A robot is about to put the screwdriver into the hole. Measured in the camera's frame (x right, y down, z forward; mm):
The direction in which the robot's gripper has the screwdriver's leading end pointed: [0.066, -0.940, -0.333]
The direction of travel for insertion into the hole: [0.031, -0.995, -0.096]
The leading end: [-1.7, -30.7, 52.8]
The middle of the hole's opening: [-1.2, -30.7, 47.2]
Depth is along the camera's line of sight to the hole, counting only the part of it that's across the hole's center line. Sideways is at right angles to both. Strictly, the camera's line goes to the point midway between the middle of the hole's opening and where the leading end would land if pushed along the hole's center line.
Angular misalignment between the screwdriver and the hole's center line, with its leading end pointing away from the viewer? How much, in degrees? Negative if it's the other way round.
-14

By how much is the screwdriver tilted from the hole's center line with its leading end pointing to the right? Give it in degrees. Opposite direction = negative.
1

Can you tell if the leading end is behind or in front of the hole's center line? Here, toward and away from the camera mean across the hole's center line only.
behind
